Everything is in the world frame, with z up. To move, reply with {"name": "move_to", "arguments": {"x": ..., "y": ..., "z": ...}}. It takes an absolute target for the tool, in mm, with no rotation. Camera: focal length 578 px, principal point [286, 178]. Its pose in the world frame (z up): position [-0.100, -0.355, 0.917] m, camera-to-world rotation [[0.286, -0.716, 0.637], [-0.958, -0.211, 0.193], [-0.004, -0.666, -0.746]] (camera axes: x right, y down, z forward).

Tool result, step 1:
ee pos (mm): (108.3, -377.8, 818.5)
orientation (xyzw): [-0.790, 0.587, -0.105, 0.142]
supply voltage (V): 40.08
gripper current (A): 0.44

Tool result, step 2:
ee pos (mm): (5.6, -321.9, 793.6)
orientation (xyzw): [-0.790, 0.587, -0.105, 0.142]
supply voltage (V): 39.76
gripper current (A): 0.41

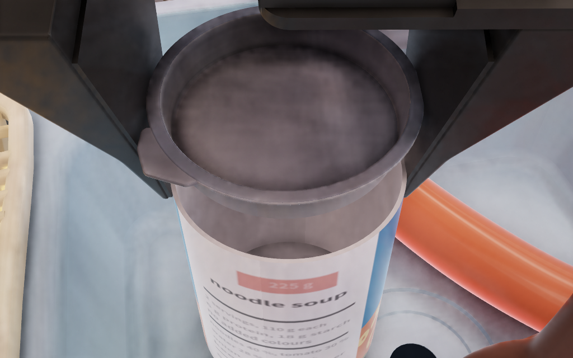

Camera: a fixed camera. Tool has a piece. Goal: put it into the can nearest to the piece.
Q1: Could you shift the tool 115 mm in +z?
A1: {"name": "move_to", "arguments": {"x": 5.6, "y": -321.9, "z": 908.6}}
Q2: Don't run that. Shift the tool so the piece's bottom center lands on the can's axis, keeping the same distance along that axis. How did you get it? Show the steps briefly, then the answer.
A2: Now at (5.6, -321.9, 793.6)
Move by (-4.6, -2.2, 0.0)
x: 5.6 - 4.6 = 1.0
y: -321.9 - 2.2 = -324.1
z: 793.6 + 0.0 = 793.6
=> {"name": "move_to", "arguments": {"x": 1.0, "y": -324.1, "z": 793.6}}
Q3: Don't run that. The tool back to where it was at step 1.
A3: {"name": "move_to", "arguments": {"x": 108.3, "y": -377.8, "z": 818.5}}
